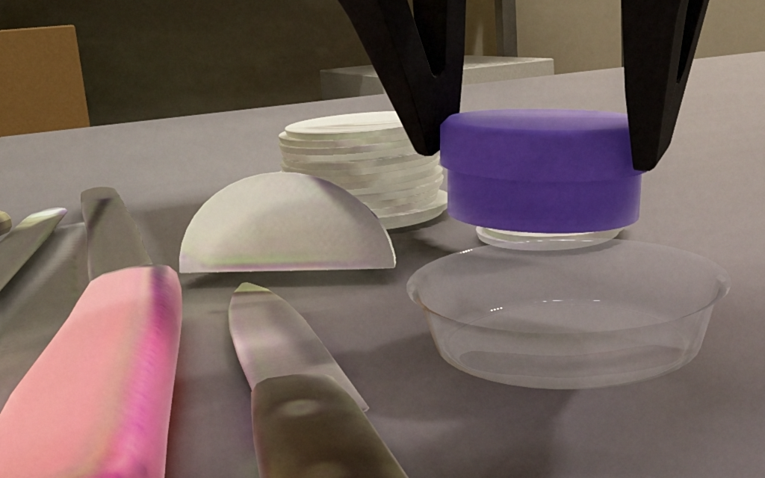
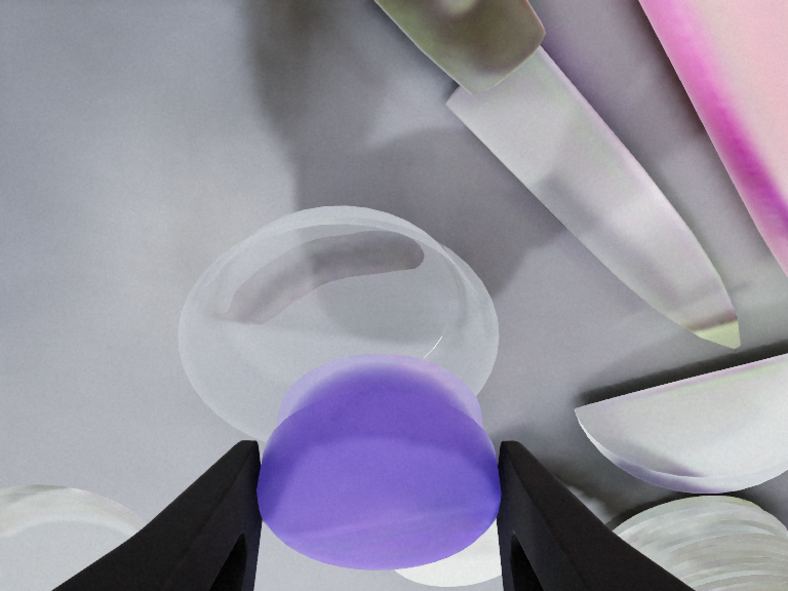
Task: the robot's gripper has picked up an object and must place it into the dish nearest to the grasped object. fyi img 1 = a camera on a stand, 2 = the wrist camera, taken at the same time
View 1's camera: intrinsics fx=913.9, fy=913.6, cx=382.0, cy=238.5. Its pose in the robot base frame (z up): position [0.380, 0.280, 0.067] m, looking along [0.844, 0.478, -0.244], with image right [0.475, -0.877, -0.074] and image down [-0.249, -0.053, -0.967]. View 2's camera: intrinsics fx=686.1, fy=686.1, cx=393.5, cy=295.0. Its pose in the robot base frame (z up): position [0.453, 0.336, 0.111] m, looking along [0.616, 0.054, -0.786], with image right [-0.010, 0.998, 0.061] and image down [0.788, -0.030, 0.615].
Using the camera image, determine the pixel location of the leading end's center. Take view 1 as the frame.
(541, 212)

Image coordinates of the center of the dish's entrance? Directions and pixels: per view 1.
(563, 279)

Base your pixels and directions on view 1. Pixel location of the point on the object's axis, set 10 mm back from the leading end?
(543, 162)

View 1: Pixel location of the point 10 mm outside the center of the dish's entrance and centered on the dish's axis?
(561, 228)

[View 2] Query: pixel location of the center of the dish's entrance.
(341, 351)

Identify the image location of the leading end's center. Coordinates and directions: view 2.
(380, 423)

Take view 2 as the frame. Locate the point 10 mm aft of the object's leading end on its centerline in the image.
(379, 469)

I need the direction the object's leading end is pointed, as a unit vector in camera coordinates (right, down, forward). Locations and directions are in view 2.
[0.00, -0.65, 0.76]

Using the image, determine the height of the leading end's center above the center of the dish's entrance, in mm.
11

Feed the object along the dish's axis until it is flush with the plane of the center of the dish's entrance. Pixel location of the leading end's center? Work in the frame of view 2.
(377, 382)

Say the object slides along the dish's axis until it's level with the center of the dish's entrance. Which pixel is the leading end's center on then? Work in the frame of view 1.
(543, 264)

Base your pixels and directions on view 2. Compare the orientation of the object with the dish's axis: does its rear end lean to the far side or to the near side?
far side

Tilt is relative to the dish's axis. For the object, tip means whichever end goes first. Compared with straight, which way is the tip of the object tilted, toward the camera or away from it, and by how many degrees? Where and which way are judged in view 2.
Toward the camera, 2°

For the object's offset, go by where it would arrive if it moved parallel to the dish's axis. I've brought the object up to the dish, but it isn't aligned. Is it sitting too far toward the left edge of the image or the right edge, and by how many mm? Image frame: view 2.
The right edge, 7 mm

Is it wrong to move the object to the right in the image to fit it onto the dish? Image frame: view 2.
Yes

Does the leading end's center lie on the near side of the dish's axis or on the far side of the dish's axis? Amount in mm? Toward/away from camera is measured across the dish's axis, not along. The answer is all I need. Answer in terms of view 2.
9 mm to the far side

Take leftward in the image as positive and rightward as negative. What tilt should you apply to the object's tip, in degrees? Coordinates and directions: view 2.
3°

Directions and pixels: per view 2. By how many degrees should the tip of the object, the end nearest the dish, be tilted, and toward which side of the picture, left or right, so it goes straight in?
3° to the left

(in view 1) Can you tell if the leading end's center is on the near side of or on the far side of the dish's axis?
far side

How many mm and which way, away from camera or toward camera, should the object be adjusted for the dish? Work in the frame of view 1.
10 mm toward the camera.
